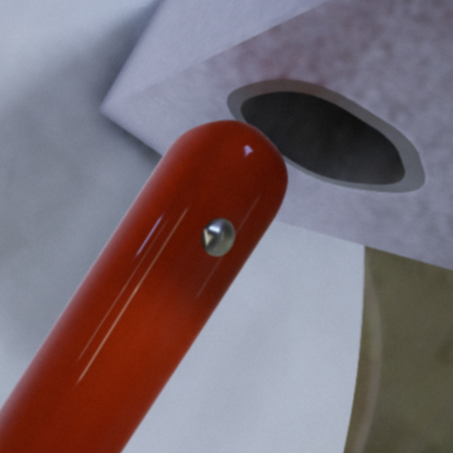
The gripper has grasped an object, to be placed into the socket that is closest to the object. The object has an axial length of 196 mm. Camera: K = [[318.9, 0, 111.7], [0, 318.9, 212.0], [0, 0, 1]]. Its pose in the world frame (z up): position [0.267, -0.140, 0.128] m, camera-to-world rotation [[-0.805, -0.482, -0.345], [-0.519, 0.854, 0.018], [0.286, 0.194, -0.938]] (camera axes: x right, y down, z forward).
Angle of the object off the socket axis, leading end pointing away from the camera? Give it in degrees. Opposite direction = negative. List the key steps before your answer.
If it were straight, the object would be seen about 69° from end-on
It's seen about 62° from end-on
Its tail end leans 69 - 62 = 7° closer to the camera, so its leading end points farther from the camera
=> 7
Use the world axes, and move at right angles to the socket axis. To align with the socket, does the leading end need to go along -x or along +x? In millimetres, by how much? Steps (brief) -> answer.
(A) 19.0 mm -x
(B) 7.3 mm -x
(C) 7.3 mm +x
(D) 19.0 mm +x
Move right ≈ 8.1 mm, along [-0.78, -0.01, 0.63]
Move farther from the camera ≈ 1.6 mm, along [-0.63, -0.01, -0.78]
x: 8.1 × -0.78 + 1.6 × -0.63 = -7.3 mm
=> B
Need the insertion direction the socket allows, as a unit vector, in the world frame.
[0.01, -1.00, 0.00]
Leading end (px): (251, 135)
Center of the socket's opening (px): (315, 142)
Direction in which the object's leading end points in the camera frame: [0.57, -0.82, 0.08]
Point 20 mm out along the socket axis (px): (243, 261)
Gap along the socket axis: 3.3 mm
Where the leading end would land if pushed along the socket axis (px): (263, 115)
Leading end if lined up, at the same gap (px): (303, 162)
